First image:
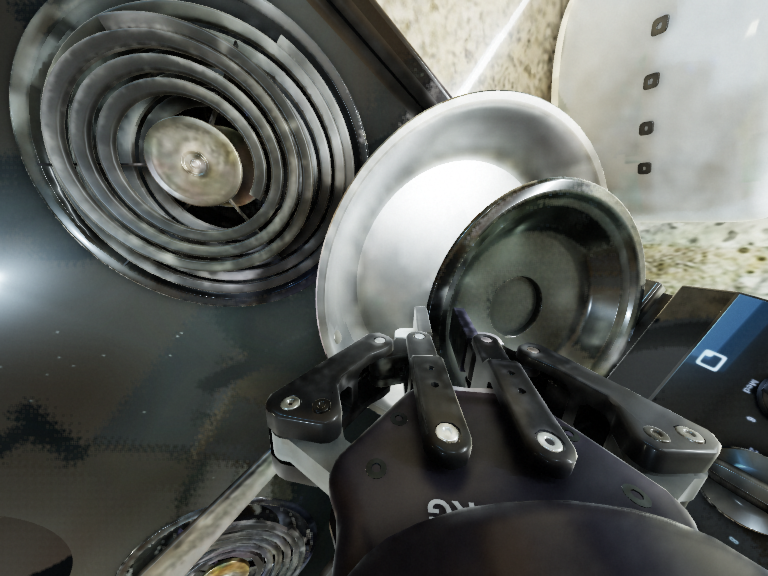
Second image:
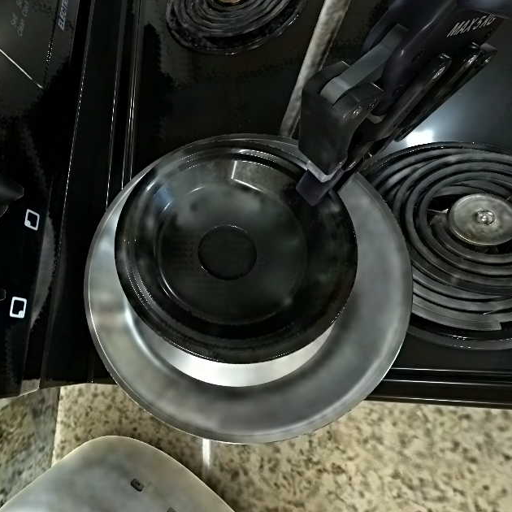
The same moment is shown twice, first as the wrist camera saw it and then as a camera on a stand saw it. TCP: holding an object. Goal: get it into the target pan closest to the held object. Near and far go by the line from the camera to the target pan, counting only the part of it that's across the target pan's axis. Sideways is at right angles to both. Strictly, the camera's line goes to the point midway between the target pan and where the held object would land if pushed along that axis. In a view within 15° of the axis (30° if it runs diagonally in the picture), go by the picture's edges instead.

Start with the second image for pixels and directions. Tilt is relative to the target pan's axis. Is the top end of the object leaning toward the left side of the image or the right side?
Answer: Right side

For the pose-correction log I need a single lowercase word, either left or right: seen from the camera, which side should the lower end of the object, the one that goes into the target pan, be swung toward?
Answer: right

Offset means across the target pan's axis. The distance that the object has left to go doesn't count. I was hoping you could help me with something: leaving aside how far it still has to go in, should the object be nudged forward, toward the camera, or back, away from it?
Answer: forward

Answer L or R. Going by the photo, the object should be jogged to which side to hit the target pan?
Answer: L

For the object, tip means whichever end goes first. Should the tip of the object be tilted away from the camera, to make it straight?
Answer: No
